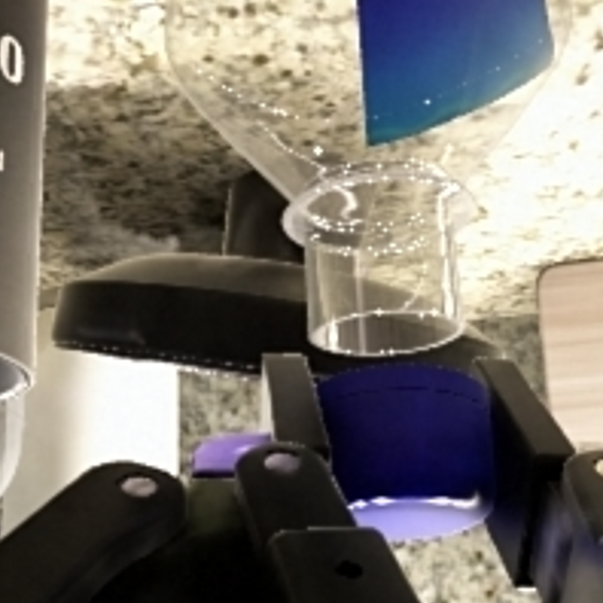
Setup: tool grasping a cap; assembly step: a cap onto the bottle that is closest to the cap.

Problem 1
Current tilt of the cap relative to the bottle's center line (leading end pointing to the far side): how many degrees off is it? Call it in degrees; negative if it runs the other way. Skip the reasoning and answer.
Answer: 9
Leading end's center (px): (392, 401)
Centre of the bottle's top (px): (385, 333)
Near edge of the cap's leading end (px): (389, 363)
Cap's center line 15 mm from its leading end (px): (398, 490)
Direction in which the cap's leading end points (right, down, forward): [0.02, -0.90, 0.44]
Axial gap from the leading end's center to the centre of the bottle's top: 11.1 mm
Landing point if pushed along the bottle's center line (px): (387, 336)
